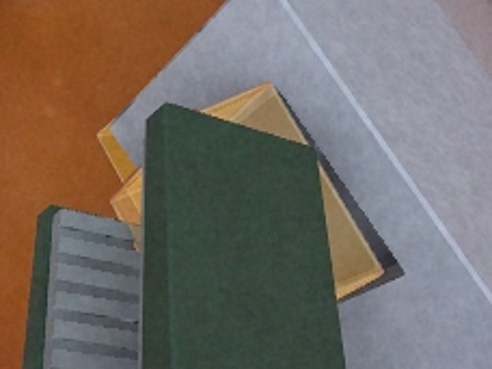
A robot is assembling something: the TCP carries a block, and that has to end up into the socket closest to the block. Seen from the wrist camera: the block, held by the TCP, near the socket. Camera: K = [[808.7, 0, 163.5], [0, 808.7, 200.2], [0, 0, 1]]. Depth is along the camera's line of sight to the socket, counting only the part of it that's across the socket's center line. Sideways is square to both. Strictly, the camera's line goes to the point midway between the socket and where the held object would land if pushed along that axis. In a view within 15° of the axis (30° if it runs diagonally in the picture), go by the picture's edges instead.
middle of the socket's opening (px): (276, 218)
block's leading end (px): (268, 216)
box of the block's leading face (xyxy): [174, 78, 387, 337]
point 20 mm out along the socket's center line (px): (193, 277)
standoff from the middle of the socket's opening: 3 mm
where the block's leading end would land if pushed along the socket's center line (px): (281, 207)
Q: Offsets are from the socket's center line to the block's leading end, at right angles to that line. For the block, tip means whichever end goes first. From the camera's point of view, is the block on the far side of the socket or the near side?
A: The near side
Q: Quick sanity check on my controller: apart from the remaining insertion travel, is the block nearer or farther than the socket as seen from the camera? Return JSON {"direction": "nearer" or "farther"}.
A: {"direction": "nearer"}
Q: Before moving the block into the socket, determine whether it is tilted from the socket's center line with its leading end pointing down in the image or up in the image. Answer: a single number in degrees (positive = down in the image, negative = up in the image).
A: +9
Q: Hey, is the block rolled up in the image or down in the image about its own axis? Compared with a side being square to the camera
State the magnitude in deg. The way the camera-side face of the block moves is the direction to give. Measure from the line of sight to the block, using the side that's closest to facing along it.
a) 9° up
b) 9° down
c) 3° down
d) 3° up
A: a
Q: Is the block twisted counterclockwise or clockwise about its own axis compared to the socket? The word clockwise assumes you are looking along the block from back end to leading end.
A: counterclockwise
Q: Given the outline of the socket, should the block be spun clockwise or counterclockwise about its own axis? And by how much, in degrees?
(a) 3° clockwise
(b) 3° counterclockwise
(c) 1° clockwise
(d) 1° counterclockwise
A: a
